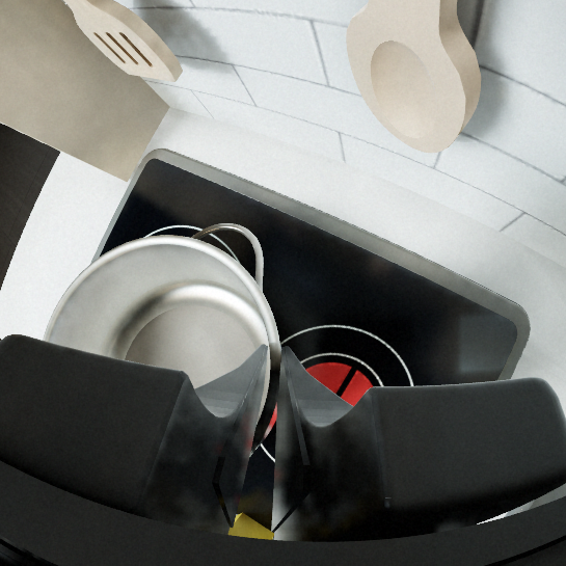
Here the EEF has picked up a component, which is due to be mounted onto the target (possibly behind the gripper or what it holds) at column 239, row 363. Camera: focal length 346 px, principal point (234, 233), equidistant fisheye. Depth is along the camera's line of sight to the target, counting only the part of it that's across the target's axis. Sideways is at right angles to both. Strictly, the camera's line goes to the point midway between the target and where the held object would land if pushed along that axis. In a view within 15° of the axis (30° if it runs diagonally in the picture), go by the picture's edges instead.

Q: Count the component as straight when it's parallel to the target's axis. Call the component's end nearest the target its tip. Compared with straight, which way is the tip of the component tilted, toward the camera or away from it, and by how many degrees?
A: Away from the camera, 10°
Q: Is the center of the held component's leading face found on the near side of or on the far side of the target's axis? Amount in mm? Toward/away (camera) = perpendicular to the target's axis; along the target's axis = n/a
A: far side, 25 mm
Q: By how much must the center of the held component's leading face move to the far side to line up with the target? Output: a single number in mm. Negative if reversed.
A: -25
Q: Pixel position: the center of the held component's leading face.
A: (185, 377)
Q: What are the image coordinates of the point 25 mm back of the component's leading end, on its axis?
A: (164, 371)
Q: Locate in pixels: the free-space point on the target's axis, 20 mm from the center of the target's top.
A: (224, 368)
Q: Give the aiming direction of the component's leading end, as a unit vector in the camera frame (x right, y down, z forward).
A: [0.29, 0.48, 0.83]
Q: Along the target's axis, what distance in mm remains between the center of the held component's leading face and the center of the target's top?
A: 19 mm
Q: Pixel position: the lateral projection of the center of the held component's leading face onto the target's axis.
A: (225, 367)
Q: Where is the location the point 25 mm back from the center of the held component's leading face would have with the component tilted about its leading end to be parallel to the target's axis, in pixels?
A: (159, 384)
